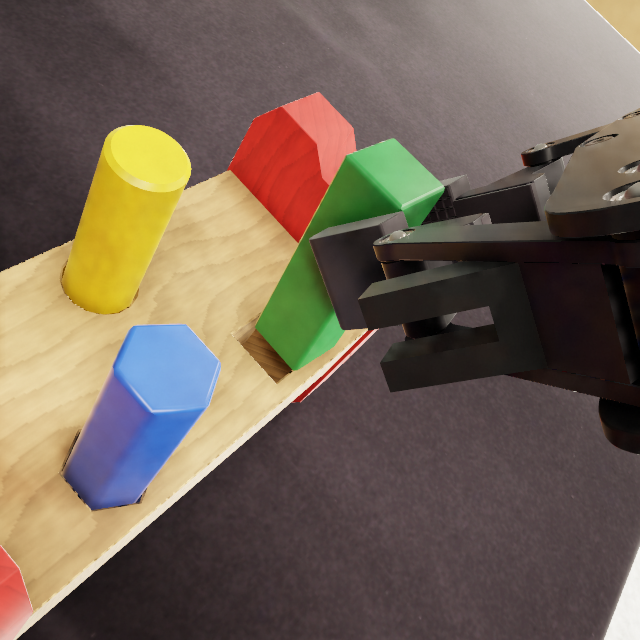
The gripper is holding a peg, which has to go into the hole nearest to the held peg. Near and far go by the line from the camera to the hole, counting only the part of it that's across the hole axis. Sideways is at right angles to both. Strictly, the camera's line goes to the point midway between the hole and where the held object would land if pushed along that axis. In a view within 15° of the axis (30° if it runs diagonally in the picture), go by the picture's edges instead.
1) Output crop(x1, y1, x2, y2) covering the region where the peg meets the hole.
crop(220, 200, 460, 440)
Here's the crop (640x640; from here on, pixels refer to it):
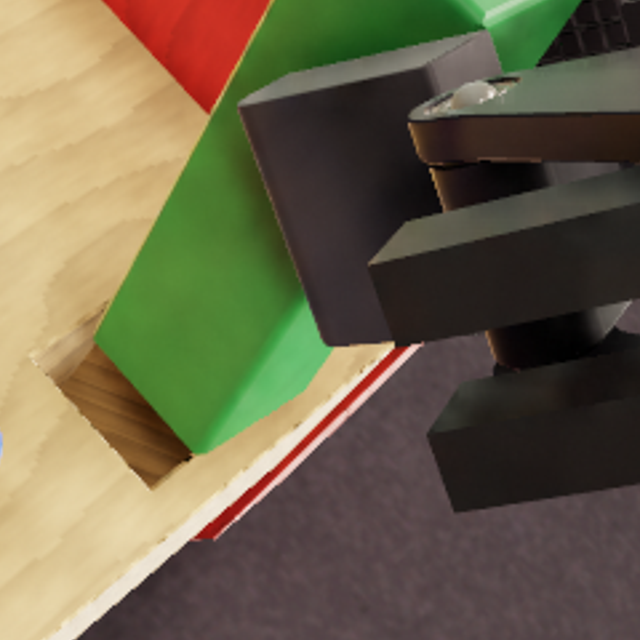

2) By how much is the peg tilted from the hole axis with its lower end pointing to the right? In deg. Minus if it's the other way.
6

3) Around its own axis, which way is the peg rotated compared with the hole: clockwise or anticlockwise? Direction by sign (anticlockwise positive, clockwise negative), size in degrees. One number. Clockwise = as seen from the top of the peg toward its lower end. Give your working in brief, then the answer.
Across its lower end, its midline runs from [143, 306] to [252, 428]
Matched to the hole, that would run from [138, 309] to [257, 424]
So it's rolled about 5° clockwise
So: -5

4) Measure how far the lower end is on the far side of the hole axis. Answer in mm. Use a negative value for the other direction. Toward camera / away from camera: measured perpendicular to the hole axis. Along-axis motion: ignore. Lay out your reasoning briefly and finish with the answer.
Lower end at [197, 366], hole at [147, 379]
Gap along the axis ≈ 3.5 mm
Pushed straight in, it lands at [180, 385]
Its miss has a component of 16.6 px further from the camera
Scale that way ≈ 8.59 px/mm
Offset = 16.6 / 8.59 = 1.9 mm
So: 1.9
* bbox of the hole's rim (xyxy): [32, 278, 256, 487]
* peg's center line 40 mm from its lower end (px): [387, 60]
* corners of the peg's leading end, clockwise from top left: [83, 339], [199, 275], [306, 393], [194, 465]
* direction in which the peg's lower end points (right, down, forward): [-0.38, 0.58, 0.72]
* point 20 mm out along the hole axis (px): [246, 260]
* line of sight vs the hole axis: 39°
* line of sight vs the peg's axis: 41°
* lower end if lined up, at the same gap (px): [163, 360]
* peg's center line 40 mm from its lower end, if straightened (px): [429, 97]
